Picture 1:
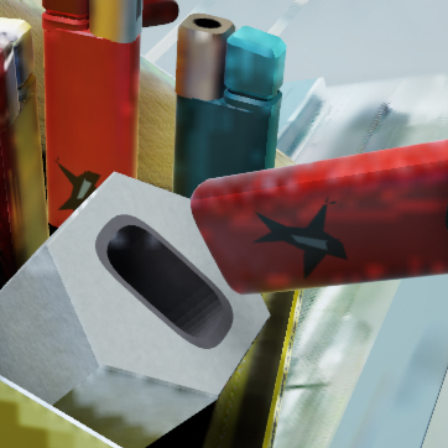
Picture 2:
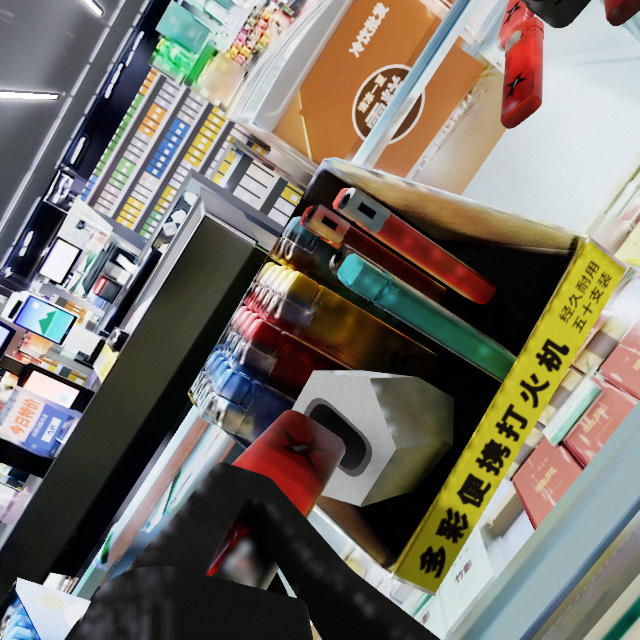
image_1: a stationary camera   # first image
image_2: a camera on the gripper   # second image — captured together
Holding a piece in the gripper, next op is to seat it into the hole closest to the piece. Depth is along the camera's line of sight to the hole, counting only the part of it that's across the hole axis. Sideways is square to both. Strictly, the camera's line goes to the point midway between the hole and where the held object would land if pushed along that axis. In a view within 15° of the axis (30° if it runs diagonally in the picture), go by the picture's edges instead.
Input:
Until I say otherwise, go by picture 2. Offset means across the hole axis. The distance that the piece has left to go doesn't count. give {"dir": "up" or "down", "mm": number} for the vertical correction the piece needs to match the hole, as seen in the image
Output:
{"dir": "down", "mm": 1.4}
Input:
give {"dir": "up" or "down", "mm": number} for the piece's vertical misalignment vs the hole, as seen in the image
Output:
{"dir": "up", "mm": 1.4}
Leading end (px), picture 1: [218, 239]
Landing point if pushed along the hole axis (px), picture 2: [340, 431]
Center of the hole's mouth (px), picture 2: [335, 436]
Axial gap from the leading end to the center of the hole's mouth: 15.3 mm
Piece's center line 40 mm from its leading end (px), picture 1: [413, 212]
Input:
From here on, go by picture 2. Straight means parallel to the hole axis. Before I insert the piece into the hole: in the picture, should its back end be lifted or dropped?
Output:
Lifted
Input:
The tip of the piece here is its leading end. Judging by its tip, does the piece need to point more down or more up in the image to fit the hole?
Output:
down
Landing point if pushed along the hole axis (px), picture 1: [176, 274]
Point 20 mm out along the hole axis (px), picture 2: [297, 441]
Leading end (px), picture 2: [312, 434]
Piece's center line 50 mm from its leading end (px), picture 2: [257, 507]
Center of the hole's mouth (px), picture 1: [166, 281]
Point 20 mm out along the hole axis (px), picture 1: [222, 233]
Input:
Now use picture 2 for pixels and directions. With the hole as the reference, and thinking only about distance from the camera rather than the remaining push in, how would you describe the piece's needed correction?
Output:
Further from the camera
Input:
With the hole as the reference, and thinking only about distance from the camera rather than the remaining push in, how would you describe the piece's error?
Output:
Closer to the camera than the target
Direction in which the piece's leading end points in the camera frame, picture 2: [0.25, -0.16, 0.95]
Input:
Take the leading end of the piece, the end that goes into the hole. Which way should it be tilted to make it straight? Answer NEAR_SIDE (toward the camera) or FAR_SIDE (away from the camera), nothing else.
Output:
NEAR_SIDE
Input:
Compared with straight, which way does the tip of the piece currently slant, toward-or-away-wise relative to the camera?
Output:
Away from the camera
